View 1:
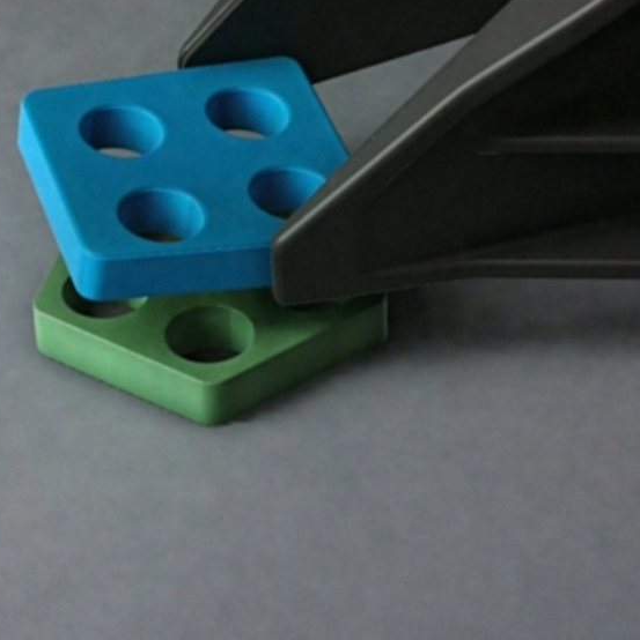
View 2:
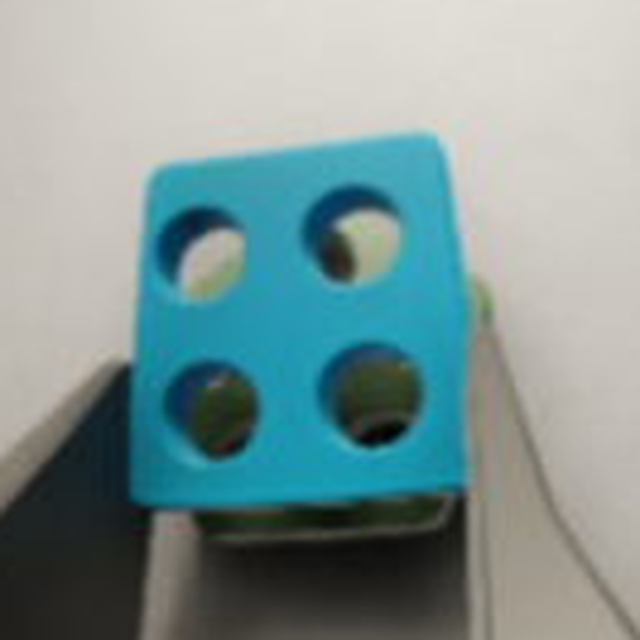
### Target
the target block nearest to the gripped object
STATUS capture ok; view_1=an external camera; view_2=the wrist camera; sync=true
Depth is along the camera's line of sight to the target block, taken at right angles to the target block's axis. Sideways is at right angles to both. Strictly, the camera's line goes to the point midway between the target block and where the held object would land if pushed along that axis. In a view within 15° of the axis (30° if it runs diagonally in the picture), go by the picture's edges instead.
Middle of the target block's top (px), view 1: (209, 266)
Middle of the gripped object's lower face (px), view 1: (192, 203)
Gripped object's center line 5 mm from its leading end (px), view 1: (196, 177)
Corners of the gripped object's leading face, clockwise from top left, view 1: (7, 131), (289, 97), (385, 277), (88, 318)
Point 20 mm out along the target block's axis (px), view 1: (204, 160)
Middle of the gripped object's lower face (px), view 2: (307, 331)
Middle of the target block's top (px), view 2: (312, 369)
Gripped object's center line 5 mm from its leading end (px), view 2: (296, 323)
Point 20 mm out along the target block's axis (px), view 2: (277, 320)
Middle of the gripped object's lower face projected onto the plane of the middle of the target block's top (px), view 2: (324, 357)
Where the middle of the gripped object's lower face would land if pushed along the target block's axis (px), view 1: (196, 261)
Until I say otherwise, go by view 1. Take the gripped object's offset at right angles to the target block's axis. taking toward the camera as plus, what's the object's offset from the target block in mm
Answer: -1 mm
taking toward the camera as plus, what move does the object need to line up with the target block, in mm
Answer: +1 mm
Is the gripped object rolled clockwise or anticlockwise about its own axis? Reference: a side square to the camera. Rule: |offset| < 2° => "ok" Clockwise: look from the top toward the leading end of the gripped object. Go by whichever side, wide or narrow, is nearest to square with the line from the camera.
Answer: Anticlockwise
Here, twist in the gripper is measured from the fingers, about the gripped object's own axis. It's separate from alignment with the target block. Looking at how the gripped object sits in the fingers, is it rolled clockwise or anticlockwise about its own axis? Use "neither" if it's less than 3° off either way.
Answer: neither
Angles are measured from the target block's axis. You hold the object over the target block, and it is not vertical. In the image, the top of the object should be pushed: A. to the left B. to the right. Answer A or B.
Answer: A
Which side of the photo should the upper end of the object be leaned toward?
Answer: The left.
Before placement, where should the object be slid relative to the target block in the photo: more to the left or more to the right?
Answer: It should be slid more to the right.
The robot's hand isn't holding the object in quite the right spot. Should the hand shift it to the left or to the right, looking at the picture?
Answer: It should shift it to the right.
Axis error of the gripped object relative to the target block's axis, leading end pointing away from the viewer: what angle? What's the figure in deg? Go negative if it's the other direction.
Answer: 1
